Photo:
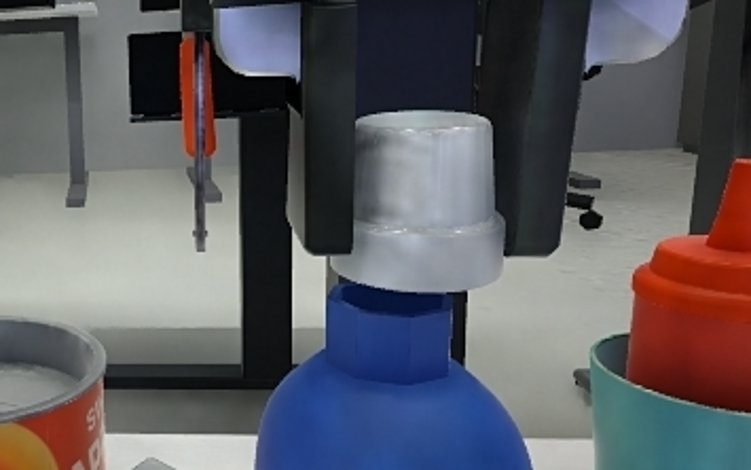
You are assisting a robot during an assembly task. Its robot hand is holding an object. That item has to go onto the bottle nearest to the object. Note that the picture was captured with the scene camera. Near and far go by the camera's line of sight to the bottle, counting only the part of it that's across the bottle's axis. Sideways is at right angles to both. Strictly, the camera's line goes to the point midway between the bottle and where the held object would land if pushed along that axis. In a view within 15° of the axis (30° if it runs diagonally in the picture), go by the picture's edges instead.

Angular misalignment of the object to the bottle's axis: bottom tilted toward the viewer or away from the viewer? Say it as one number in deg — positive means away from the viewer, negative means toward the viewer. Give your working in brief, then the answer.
If it were straight, the object would be seen about 75° from end-on
It's seen about 72° from end-on
Its tail end leans 75 - 72 = 3° toward the viewer, so its bottom points away from the viewer
Final answer: 3

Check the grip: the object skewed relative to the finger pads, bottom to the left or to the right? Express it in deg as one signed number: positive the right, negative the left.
1

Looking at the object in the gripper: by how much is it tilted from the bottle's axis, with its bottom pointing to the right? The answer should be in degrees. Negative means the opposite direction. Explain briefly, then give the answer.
Bottom at (412, 267)
20 mm back along its center line: (419, 142)
If it were straight, that would be at (417, 141)
The difference has a component of 1.7 px to the right
At about 7.25 px/mm, that's 1.7 / 7.25 = 0.2 mm
Its tail end leans asin(0.2 / 20) = 1° that way, so its bottom points to the left
Final answer: -1
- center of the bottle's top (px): (389, 296)
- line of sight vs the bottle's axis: 73 degrees
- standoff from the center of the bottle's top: 5.6 mm
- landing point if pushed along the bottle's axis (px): (411, 301)
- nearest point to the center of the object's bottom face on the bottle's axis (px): (390, 263)
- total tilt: 3 degrees
